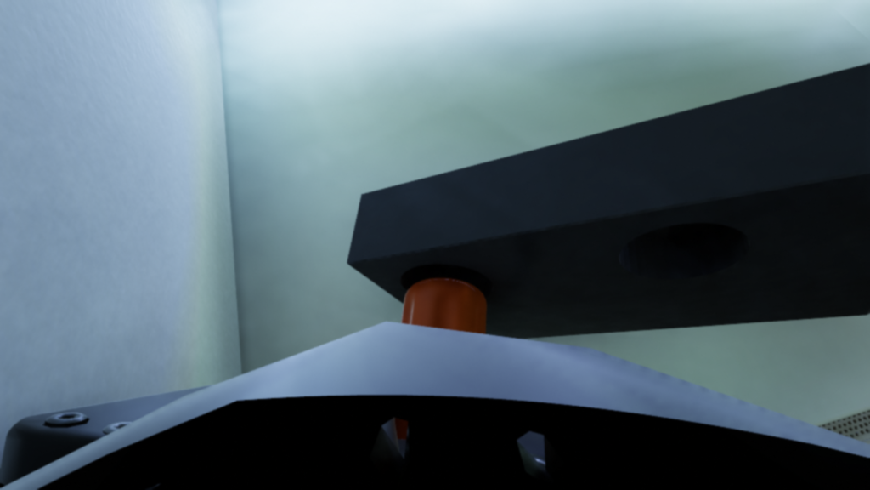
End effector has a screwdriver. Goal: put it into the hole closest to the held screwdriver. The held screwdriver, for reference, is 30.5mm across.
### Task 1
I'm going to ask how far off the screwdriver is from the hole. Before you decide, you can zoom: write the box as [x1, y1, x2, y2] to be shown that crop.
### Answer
[370, 210, 530, 370]
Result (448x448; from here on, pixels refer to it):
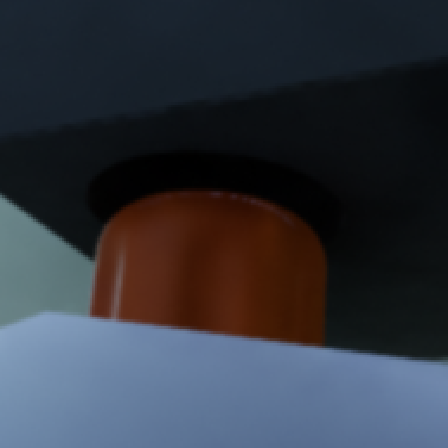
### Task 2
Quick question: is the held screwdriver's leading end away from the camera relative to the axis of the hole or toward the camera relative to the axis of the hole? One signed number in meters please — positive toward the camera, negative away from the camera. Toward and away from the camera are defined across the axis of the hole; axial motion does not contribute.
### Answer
-0.0005
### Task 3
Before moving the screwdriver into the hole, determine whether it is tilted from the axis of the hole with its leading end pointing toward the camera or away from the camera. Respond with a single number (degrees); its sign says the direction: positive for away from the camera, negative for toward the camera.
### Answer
0.2
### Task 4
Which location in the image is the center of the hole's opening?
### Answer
x=214, y=210
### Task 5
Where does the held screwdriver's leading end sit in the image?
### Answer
x=213, y=227
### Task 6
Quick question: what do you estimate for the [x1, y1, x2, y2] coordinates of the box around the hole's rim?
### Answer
[86, 151, 344, 261]
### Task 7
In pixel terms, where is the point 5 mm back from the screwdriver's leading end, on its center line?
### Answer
x=211, y=261
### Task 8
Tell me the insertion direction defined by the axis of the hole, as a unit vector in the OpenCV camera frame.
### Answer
[0.10, -0.87, 0.48]
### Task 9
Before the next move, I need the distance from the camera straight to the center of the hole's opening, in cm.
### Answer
17.8 cm
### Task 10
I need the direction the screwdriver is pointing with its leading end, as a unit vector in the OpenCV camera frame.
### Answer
[0.09, -0.87, 0.49]
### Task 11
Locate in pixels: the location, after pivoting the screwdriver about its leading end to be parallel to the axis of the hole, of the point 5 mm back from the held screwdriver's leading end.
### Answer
x=210, y=261
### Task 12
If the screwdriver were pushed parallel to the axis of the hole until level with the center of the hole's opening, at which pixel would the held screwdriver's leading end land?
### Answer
x=215, y=212
